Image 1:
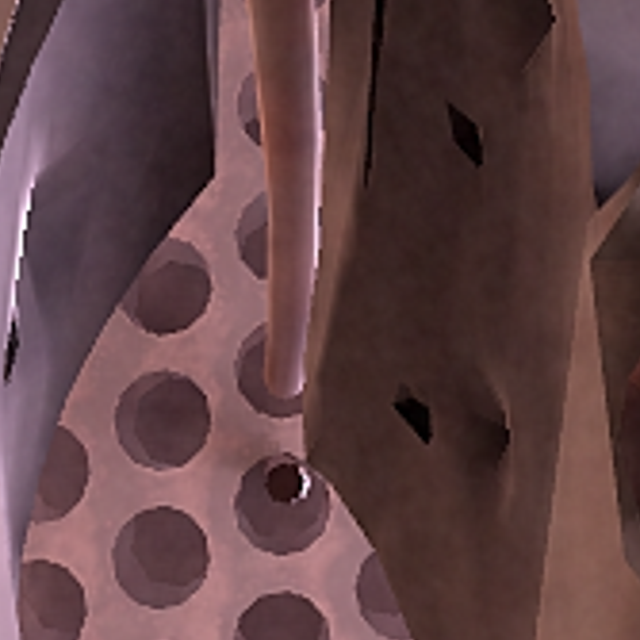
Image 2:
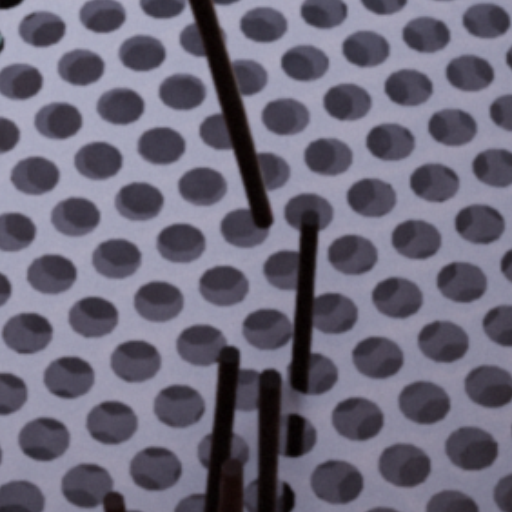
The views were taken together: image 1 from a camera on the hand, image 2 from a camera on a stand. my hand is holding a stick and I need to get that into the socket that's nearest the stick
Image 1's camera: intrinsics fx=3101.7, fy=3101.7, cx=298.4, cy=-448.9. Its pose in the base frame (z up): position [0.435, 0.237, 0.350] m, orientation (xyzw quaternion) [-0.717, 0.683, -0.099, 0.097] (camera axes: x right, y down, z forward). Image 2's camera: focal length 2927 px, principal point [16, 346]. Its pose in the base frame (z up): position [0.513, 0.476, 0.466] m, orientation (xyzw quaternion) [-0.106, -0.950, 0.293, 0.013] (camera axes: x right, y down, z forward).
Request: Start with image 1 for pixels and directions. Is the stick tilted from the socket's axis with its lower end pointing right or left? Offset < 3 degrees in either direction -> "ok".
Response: ok
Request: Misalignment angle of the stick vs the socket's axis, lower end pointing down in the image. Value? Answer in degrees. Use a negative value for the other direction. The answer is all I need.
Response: 12
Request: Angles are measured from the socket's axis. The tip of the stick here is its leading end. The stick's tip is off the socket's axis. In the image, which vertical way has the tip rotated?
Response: Down
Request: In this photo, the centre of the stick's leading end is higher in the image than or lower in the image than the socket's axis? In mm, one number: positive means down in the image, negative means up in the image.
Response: 2
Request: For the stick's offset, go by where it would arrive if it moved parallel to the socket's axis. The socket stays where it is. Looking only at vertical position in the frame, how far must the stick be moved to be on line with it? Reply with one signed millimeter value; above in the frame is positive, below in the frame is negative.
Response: +2 mm
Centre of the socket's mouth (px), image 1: [283, 368]
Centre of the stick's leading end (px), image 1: [284, 378]
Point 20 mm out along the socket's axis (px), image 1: [284, 363]
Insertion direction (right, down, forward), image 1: [-0.01, 0.27, 0.96]
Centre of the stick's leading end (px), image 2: [264, 220]
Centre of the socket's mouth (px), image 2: [245, 390]
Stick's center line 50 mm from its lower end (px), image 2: [200, 20]
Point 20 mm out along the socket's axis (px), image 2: [249, 316]
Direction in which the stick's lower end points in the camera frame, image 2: [0.24, 0.48, 0.84]
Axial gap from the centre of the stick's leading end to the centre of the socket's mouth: 44 mm
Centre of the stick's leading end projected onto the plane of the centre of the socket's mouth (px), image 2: [255, 387]
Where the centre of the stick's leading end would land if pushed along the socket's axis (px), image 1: [282, 387]
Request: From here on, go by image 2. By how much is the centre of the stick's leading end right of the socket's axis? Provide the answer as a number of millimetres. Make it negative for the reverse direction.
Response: 1
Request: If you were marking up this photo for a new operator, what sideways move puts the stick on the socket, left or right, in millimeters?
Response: Left, 1 mm
